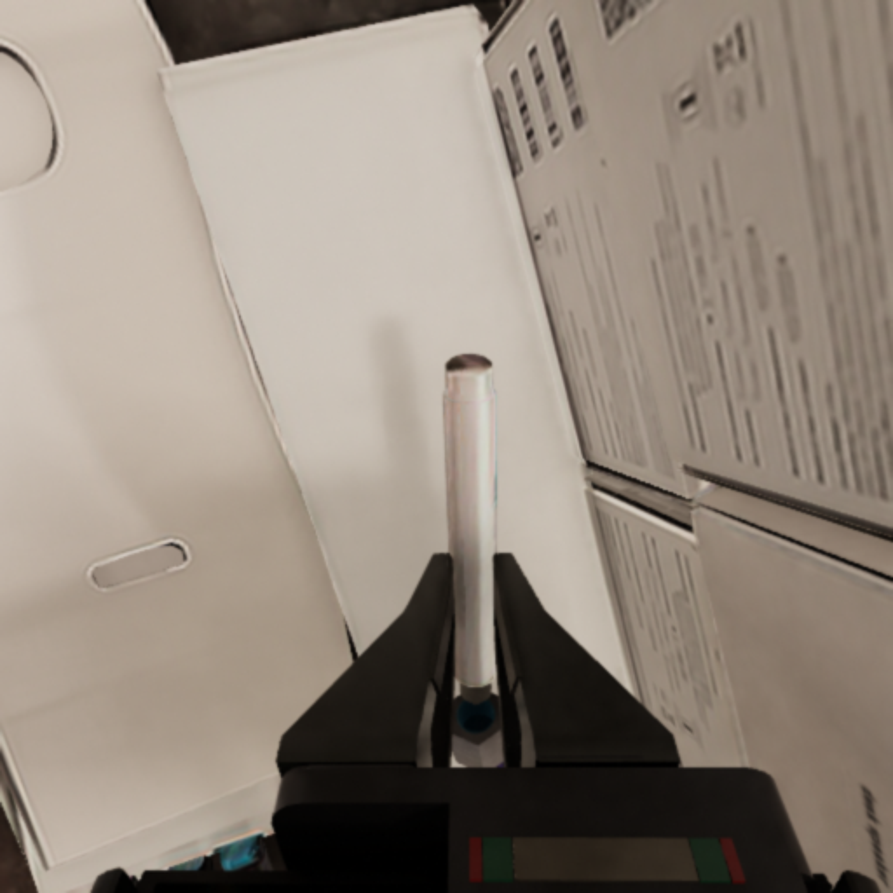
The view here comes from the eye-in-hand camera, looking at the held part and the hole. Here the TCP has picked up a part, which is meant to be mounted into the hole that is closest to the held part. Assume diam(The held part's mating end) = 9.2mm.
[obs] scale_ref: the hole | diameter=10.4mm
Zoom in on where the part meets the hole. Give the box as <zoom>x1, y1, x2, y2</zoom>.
<zoom>380, 570, 560, 750</zoom>
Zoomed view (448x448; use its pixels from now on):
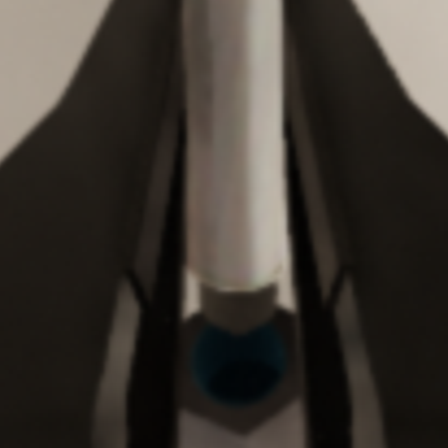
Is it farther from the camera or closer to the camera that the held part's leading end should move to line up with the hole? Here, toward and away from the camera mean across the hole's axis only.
Closer
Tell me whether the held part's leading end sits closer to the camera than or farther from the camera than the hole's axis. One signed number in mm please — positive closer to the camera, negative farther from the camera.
-3
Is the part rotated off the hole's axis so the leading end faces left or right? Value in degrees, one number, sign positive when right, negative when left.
-7
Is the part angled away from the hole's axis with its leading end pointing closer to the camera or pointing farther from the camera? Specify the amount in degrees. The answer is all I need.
Closer, 13°
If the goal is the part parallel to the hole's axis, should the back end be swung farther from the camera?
No
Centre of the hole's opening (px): (238, 359)
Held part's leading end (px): (238, 331)
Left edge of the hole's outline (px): (194, 367)
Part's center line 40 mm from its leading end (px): (233, 65)
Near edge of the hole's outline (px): (246, 402)
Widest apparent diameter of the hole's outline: 90 px
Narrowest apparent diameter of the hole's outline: 85 px
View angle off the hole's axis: 28°
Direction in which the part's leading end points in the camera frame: [0.04, 0.89, 0.45]
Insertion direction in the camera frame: [0.12, 0.75, 0.65]
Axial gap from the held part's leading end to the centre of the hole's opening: 1 mm
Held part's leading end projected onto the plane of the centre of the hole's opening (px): (239, 334)
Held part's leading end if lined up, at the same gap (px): (238, 356)
